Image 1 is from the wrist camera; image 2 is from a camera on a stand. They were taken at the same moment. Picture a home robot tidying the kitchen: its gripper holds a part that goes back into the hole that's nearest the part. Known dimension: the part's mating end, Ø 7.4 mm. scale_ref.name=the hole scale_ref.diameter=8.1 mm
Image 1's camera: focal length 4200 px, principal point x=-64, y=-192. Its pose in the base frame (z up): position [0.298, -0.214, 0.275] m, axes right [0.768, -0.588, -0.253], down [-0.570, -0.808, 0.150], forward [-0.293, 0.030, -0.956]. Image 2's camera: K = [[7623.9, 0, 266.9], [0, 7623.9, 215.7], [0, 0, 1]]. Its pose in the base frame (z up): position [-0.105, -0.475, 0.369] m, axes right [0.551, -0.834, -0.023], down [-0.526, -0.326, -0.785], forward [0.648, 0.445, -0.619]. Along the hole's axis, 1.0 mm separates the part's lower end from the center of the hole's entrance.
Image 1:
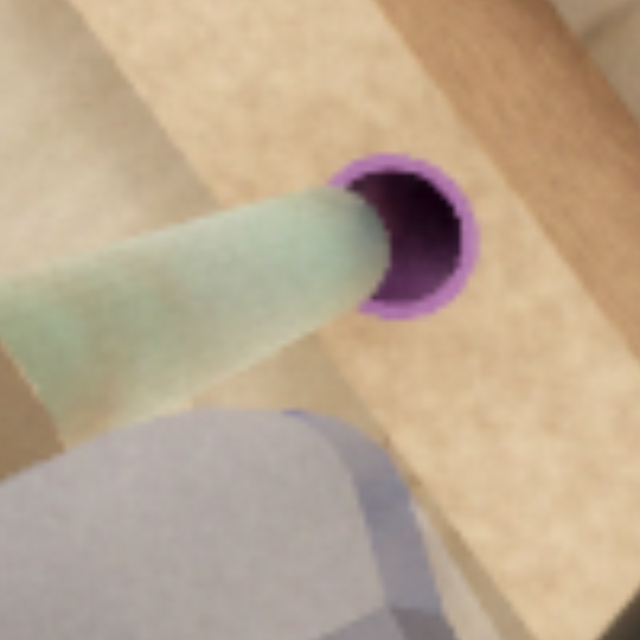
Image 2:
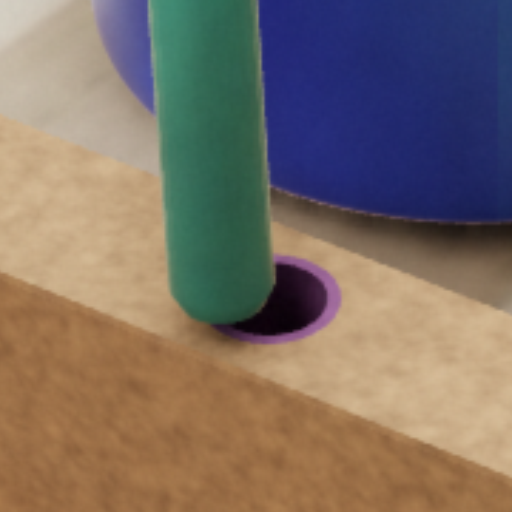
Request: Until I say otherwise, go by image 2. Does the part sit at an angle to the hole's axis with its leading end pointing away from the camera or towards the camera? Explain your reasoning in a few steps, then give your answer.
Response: If it were straight, the part would be seen about 51° from end-on
It's seen about 63° from end-on
Its rear end leans 63 - 51 = 12° away from the camera, so its leading end points towards the camera
Answer: towards
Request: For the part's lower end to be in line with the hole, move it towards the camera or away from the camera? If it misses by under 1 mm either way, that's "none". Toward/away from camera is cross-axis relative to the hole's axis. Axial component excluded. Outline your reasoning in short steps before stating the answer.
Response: Image 2: leading end at x=223, y=305, hole at x=269, y=298
Image 1: leading end at x=329, y=248, hole at x=393, y=237
Let g be the gap along the axis, d the offset away from image 2's camera, and s the offset to the right in image 2
s ≈ -3.2 mm
In image 2 it looks -0.4 mm out along the axis: 0.78 g + 0.63 d = -0.4
In image 1 it looks 2.5 mm out along the axis: 0.29 g - 0.94 d - 0.18 s = 2.5
Solving: g = 0.9 mm, d = -1.8 mm
Answer: away
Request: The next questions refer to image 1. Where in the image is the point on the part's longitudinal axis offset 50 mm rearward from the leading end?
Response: x=193, y=302
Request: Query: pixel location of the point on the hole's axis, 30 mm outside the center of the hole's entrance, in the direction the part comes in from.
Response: x=306, y=382
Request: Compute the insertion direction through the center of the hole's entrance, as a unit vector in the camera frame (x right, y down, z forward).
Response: [0.25, -0.15, 0.96]
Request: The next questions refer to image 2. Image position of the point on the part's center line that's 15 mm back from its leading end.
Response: x=209, y=109
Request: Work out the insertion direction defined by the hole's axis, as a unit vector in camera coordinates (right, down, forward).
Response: [0.02, 0.79, 0.62]
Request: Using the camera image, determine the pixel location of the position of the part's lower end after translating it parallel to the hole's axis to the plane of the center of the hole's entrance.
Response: x=223, y=316
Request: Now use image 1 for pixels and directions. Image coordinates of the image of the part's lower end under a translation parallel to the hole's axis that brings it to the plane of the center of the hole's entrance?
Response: x=331, y=244
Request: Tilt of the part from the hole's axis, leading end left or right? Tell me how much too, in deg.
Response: left, 2°
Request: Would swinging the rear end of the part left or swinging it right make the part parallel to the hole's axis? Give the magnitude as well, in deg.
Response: left, 2°
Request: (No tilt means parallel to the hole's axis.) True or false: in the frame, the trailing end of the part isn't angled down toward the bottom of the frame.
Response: True
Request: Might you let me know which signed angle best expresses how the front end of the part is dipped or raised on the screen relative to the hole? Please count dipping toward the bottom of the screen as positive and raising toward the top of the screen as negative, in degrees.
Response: +12°
